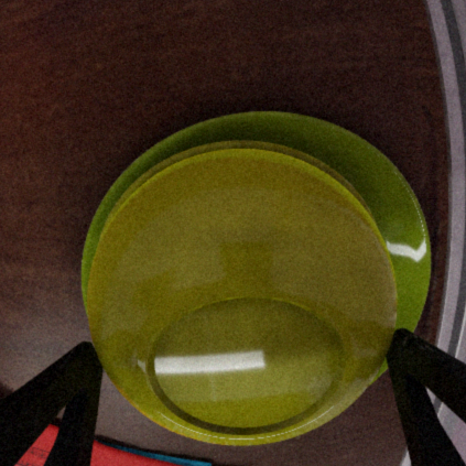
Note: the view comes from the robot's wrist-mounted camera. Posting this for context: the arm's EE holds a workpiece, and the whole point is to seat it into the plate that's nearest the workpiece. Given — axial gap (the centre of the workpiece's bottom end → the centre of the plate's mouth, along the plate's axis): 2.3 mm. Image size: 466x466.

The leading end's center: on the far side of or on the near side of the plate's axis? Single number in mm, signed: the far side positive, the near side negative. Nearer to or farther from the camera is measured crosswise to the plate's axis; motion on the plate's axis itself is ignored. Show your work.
Leading end at (241, 293), plate at (266, 310)
Gap along the axis ≈ 2.3 mm
Pushed straight in, it lands at (241, 290)
Its miss has a component of 23.1 px to the near side
Scale that way ≈ 2.14 px/mm
Offset = 23.1 / 2.14 = 10.8 mm
=> -10.8

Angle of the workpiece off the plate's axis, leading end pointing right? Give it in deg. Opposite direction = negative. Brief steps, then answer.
Leading end at (241, 293)
30 mm back along its center line: (245, 339)
If it were straight, that would be at (246, 337)
The difference has a component of 1.5 px left
At about 3.34 px/mm, that's 1.5 / 3.34 = 0.4 mm
Its tail end leans asin(0.4 / 30) = 1° that way, so its leading end points right
=> +1

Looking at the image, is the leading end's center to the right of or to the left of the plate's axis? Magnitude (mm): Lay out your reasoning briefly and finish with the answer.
Leading end at (241, 293), plate at (266, 310)
Gap along the axis ≈ 2.3 mm
Pushed straight in, it lands at (241, 290)
Its miss has a component of 21.1 px left
Scale that way ≈ 2.52 px/mm
Offset = 21.1 / 2.52 = 8.4 mm
=> Left, 8.4 mm

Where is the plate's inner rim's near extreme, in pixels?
(235, 120)

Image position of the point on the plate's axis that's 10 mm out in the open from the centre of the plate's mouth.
(269, 322)

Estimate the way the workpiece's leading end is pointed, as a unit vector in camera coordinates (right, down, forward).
[-0.03, -0.12, 0.99]

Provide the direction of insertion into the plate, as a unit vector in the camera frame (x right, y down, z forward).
[-0.04, -0.10, 0.99]

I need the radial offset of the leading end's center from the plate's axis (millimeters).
13.7 mm
